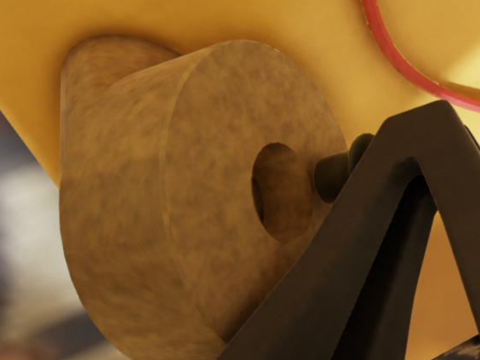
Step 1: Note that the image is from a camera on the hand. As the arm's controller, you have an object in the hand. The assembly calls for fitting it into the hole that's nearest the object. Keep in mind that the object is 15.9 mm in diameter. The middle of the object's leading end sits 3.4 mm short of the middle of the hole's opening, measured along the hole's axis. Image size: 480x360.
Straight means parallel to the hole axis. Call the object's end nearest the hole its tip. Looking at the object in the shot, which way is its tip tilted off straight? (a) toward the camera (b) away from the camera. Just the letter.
b
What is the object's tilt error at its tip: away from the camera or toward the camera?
The tip is off by 5° away from the camera.
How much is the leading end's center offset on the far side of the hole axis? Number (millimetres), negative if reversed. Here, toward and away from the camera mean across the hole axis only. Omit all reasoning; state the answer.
11.4
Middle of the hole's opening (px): (284, 192)
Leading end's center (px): (327, 181)
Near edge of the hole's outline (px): (252, 199)
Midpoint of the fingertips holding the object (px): (427, 123)
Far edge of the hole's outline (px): (311, 186)
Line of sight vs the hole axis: 56°
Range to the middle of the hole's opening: 12.4 cm
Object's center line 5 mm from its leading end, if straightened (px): (348, 176)
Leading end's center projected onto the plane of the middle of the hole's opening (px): (314, 184)
